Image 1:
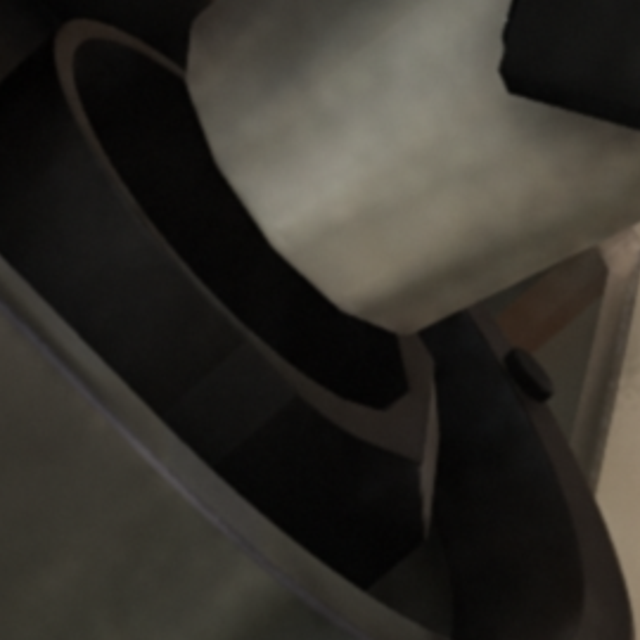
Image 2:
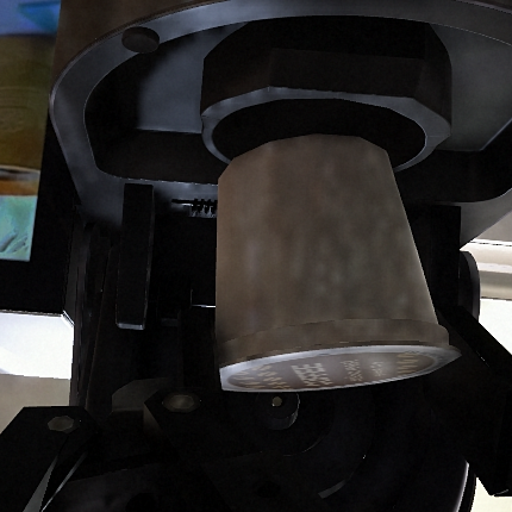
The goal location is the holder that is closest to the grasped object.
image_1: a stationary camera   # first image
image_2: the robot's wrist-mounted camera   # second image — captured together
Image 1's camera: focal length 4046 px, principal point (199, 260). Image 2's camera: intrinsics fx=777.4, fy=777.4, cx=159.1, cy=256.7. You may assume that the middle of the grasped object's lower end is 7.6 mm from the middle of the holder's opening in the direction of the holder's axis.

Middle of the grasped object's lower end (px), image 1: (310, 174)
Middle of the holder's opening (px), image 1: (240, 224)
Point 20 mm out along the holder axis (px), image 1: (395, 90)
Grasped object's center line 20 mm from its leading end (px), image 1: (473, 60)
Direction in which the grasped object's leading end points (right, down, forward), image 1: [-0.74, 0.52, 0.42]
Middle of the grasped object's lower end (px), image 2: (302, 170)
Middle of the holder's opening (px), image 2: (316, 141)
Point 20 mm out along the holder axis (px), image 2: (313, 227)
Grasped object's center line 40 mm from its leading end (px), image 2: (326, 351)
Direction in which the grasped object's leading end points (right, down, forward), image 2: [-0.06, -0.95, 0.31]
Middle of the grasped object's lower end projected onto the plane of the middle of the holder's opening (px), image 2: (303, 138)
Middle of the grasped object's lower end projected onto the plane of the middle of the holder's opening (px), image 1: (253, 224)

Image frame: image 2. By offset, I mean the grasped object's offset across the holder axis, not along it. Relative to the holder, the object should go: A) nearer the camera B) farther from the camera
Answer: B

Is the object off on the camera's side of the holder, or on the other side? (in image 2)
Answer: the camera's side

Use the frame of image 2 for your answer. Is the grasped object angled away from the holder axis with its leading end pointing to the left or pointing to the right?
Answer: Left

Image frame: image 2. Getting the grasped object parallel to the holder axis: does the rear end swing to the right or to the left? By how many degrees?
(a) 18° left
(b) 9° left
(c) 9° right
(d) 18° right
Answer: b

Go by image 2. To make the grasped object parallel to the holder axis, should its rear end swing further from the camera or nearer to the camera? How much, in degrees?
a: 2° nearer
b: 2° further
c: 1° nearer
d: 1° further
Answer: b

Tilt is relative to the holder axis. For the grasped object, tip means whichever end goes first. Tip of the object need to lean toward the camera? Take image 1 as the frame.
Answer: Yes

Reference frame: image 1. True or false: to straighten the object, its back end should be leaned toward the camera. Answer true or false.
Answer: false
